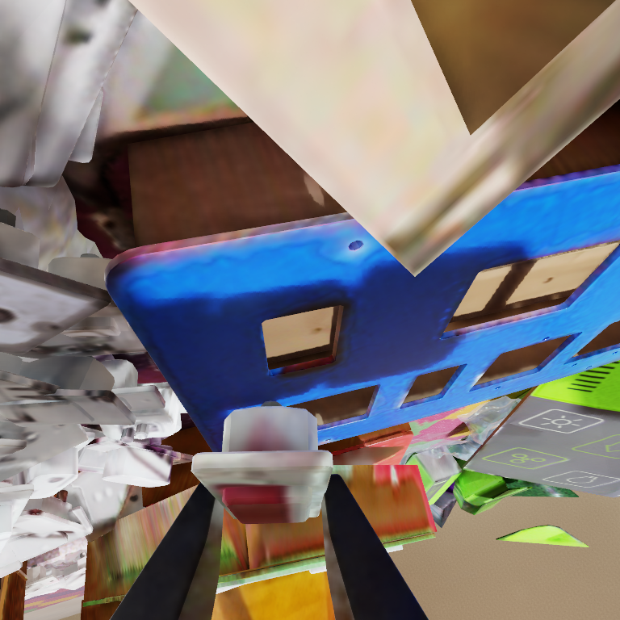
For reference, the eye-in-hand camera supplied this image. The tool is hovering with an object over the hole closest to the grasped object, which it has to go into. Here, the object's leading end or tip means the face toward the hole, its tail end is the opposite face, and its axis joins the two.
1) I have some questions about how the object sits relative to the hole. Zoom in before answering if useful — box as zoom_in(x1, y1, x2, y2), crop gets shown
zoom_in(50, 210, 430, 590)
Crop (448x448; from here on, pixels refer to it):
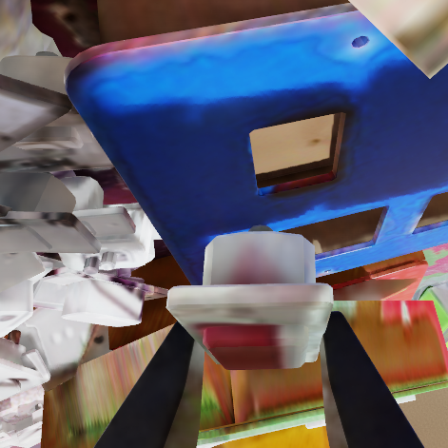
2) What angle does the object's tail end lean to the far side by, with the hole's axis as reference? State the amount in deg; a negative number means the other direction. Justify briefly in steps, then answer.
If it were straight, the object would be seen about 72° from end-on
It's seen about 71° from end-on
Its tail end leans 72 - 71 = 1° to the near side, so its leading end points to the far side
So: -1
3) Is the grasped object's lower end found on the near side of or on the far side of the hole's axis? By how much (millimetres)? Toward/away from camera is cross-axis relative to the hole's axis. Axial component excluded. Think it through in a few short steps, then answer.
Leading end at (262, 240), hole at (297, 158)
Gap along the axis ≈ 17.6 mm
Pushed straight in, it lands at (245, 164)
Its miss has a component of 6.8 px to the near side
Scale that way ≈ 2.0 px/mm
Offset = 6.8 / 2.0 = 3.4 mm
So: 3.4 mm to the near side
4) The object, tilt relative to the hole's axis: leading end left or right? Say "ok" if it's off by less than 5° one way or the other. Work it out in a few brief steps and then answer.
Leading end at (262, 240)
20 mm back along its center line: (261, 348)
If it were straight, that would be at (285, 344)
The difference has a component of 24.1 px left
At about 5.57 px/mm, that's 24.1 / 5.57 = 4.3 mm
Its tail end leans asin(4.3 / 20) = 12° that way, so its leading end points right
So: Right
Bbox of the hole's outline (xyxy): [248, 110, 346, 196]
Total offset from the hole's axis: 12.0 mm
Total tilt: 13°
